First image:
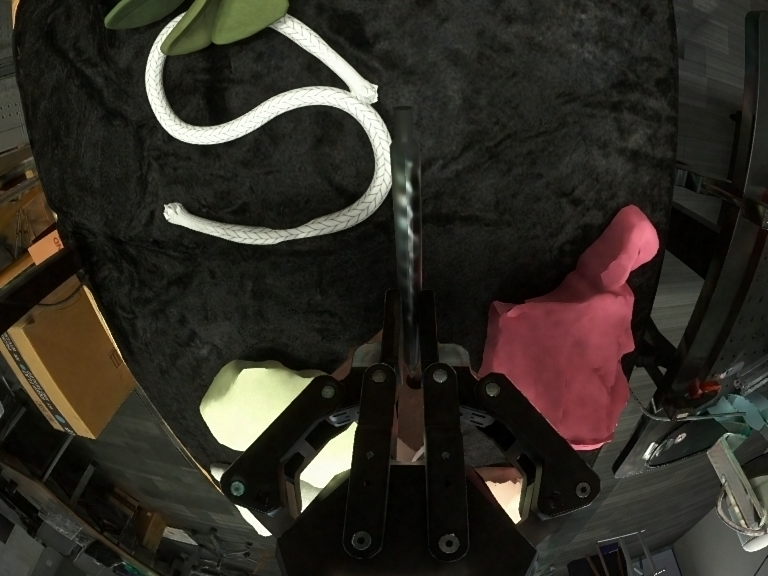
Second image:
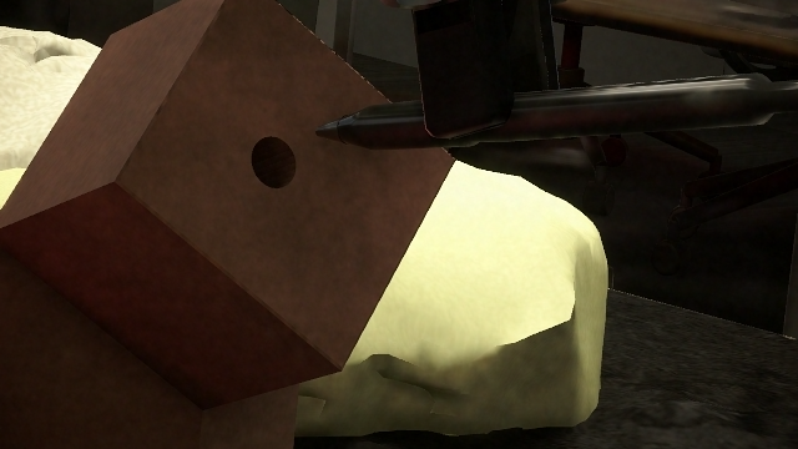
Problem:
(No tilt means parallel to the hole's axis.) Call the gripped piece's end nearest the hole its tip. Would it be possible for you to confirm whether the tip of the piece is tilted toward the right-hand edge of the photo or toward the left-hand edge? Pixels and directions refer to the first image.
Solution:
It is tilted toward the right-hand edge.
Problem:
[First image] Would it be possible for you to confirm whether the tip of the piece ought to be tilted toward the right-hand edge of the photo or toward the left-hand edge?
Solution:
It ought to be tilted toward the left-hand edge.
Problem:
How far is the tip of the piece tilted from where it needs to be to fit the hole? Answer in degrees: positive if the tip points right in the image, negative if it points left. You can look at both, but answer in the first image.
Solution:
+8°
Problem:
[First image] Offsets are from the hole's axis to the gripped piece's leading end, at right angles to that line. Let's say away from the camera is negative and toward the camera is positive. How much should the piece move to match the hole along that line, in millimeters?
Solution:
-4.4 mm
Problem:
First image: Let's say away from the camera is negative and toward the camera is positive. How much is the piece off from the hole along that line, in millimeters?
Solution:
+4.4 mm
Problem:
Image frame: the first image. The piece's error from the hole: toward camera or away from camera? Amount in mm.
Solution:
Toward camera, 4.4 mm.
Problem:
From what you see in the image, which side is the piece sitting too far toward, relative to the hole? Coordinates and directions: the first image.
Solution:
The left
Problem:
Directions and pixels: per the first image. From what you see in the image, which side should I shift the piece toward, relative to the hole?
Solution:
The right
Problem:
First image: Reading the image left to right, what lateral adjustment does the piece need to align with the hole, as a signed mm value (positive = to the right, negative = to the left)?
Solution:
+2.6 mm
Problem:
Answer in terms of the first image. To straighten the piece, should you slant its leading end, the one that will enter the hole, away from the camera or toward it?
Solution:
away
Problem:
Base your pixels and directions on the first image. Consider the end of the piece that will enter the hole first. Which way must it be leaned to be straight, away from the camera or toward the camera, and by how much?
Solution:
Away from the camera, 8°
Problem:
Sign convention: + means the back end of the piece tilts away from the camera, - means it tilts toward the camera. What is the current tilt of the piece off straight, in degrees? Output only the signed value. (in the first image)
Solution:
+8
